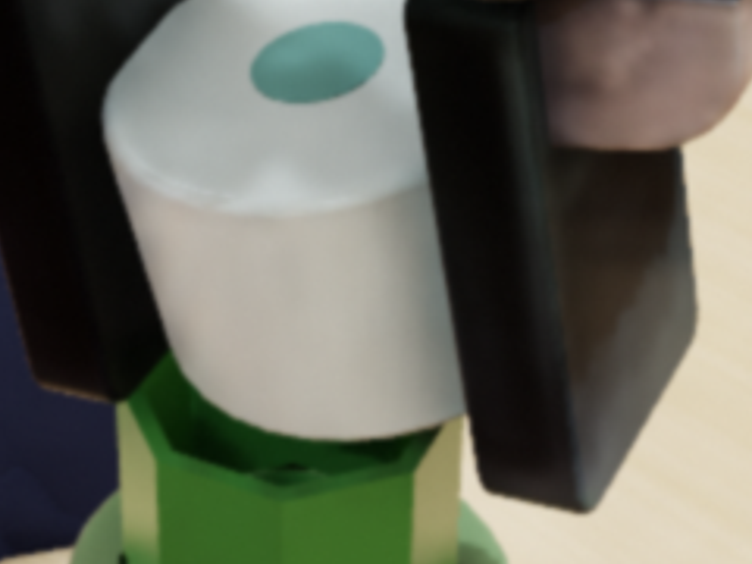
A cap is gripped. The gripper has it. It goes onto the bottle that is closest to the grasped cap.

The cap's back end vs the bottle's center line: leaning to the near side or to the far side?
Near side
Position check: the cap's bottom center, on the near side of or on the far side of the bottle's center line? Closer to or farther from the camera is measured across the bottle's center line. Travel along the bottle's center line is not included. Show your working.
Bottom at (376, 296), bottle at (288, 384)
Gap along the axis ≈ 5.9 mm
Pushed straight on, it lands at (375, 361)
Its miss has a component of 25.9 px to the far side
Scale that way ≈ 8.78 px/mm
Offset = 25.9 / 8.78 = 2.9 mm
Answer: Far side
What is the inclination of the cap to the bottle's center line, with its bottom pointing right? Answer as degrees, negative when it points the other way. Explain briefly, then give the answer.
Bottom at (376, 296)
20 mm back along its center line: (319, 69)
If it were straight, that would be at (382, 54)
The difference has a component of 63.3 px left
At about 15.22 px/mm, that's 63.3 / 15.22 = 4.2 mm
Its back end leans asin(4.2 / 20) = 12° that way, so its bottom points right
Answer: 12
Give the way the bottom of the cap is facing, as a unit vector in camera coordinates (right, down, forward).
[0.28, 0.81, 0.52]
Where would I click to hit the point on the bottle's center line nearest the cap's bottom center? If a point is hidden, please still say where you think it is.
(288, 319)
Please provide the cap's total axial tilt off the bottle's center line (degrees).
13°
